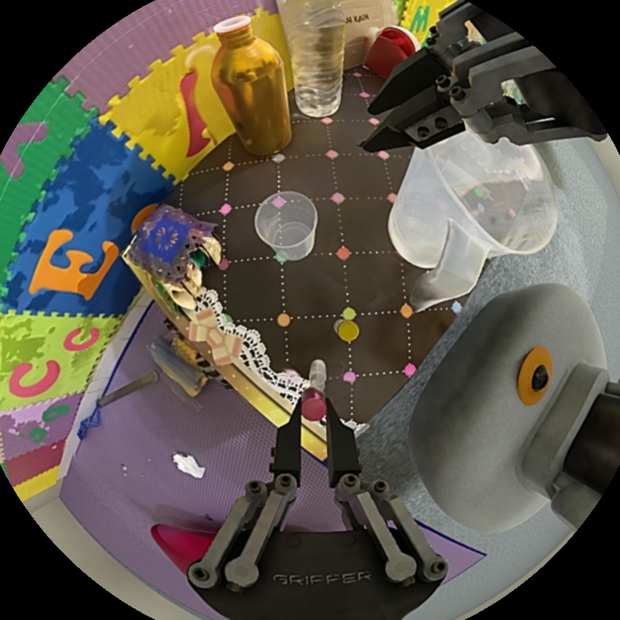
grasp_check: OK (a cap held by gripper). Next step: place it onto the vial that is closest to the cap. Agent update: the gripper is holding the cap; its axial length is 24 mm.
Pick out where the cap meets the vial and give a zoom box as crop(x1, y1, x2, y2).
crop(260, 330, 360, 430)
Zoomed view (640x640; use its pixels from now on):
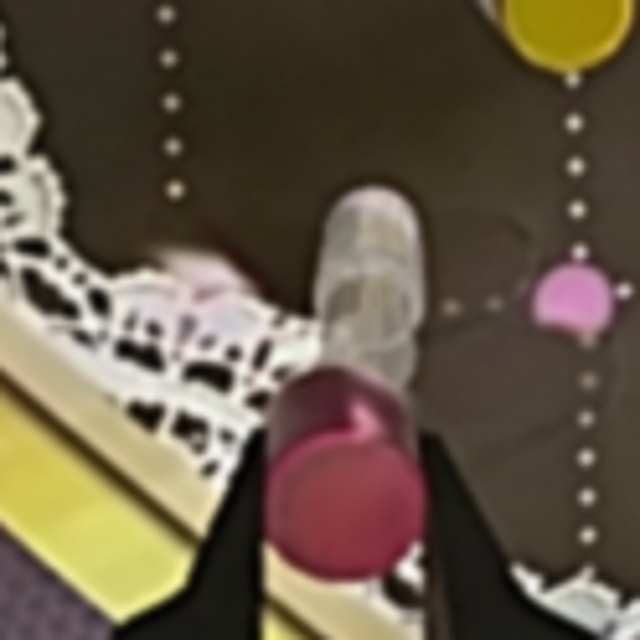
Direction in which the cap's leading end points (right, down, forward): [-0.03, 0.03, 1.00]
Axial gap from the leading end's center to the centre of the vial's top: 30 mm

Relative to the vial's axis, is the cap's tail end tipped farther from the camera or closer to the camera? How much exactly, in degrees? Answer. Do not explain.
1° closer

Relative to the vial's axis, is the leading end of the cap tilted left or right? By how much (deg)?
4° left

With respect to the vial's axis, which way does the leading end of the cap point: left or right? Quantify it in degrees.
4° left
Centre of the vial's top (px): (367, 356)
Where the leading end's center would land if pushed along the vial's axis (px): (341, 359)
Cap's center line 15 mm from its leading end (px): (341, 481)

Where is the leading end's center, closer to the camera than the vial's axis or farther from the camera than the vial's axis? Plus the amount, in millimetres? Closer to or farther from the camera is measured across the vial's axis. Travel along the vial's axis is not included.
1 mm farther

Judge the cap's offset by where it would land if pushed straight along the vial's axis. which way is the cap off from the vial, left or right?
left

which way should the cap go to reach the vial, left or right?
right
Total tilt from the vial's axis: 4°
